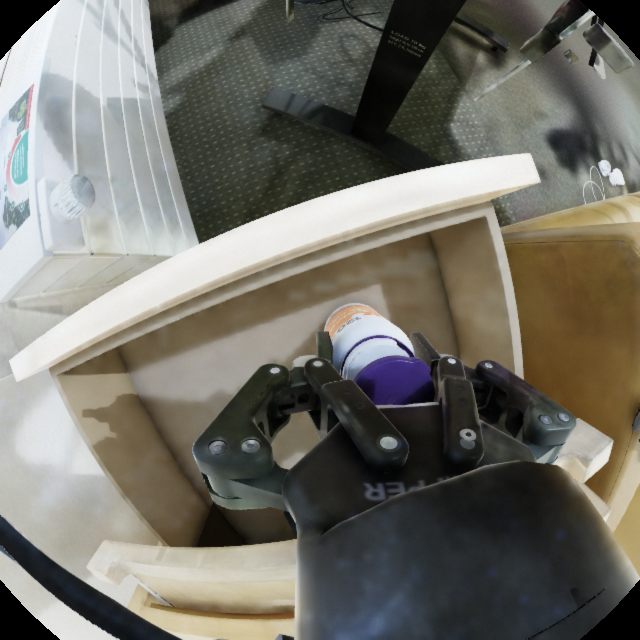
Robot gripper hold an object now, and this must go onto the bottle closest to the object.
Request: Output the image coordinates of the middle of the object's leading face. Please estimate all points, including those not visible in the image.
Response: [391, 396]
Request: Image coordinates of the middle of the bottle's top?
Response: [381, 378]
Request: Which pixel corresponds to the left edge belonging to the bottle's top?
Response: [346, 379]
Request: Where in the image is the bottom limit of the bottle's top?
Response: [379, 409]
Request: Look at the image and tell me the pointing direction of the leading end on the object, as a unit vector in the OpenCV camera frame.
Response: [-0.04, -0.17, 0.98]
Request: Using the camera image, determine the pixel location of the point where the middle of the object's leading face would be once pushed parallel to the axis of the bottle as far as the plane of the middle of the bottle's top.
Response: [381, 379]
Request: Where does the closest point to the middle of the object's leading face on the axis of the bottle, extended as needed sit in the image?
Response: [392, 395]
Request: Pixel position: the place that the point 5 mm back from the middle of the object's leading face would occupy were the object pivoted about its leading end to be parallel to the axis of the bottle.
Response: [394, 401]
